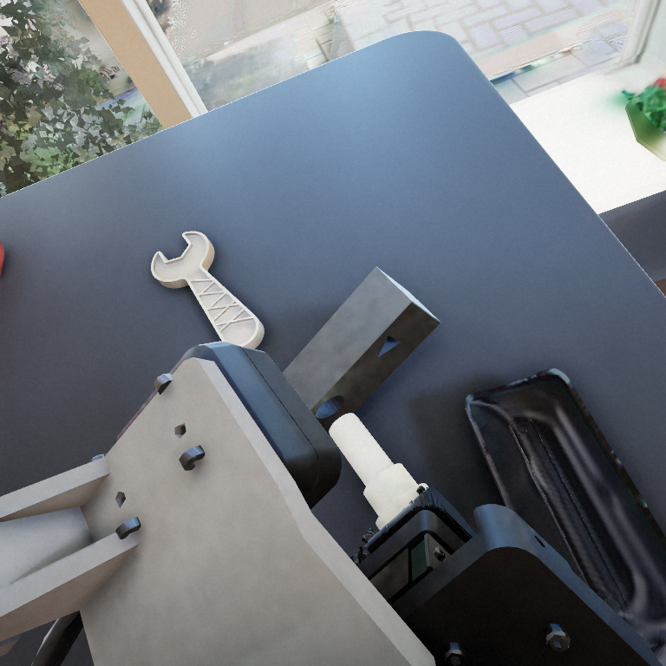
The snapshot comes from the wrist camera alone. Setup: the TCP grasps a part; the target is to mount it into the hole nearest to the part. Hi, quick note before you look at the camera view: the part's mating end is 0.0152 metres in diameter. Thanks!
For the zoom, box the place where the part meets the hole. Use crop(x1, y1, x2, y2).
crop(250, 340, 440, 530)
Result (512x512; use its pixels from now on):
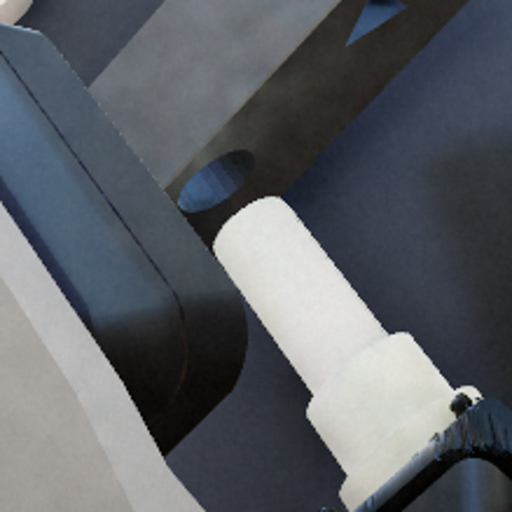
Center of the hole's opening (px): (217, 181)
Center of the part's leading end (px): (247, 223)
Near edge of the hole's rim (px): (205, 164)
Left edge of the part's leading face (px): (212, 250)
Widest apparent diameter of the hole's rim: 90 px
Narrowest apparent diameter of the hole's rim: 39 px
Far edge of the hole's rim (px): (228, 197)
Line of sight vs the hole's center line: 65 degrees

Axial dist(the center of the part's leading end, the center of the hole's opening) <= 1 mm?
No
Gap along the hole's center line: 10.9 mm
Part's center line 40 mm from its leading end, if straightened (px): (384, 419)
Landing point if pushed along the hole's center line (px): (214, 177)
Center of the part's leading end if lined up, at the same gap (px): (249, 227)

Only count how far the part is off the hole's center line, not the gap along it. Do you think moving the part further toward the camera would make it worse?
Yes

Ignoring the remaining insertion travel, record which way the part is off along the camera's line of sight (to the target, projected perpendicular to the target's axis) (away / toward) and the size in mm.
Toward, 2.0 mm
